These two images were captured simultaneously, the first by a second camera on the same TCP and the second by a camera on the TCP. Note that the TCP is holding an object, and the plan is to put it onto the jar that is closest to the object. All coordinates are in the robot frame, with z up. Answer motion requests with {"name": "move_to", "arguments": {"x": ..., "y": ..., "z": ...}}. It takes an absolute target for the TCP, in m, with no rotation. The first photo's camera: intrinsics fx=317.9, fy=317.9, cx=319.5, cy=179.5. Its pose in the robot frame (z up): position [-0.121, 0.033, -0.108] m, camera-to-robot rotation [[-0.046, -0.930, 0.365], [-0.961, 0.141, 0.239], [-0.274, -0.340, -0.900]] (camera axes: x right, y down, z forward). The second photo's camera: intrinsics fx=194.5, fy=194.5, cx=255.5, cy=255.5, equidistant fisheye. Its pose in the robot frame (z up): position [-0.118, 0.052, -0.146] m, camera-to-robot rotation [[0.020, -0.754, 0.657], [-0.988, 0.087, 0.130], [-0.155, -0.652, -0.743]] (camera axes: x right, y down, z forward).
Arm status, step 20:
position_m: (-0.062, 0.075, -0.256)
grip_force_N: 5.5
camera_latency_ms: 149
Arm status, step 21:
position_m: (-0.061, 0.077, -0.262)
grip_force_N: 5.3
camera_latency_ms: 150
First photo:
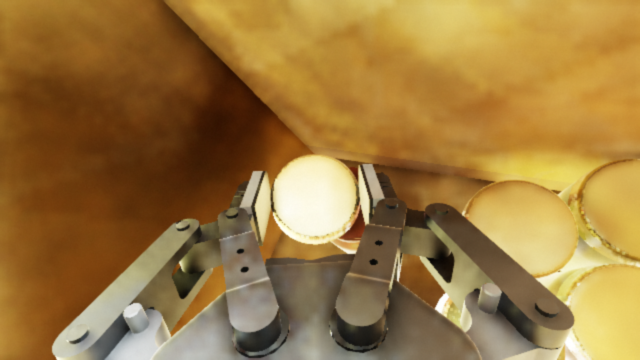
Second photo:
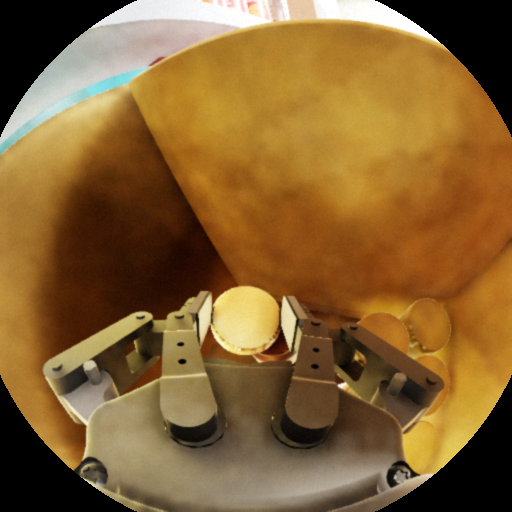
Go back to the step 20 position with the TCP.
{"name": "move_to", "arguments": {"x": -0.062, "y": 0.075, "z": -0.256}}
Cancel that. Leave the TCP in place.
{"name": "move_to", "arguments": {"x": -0.061, "y": 0.077, "z": -0.262}}
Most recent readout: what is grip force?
5.3 N
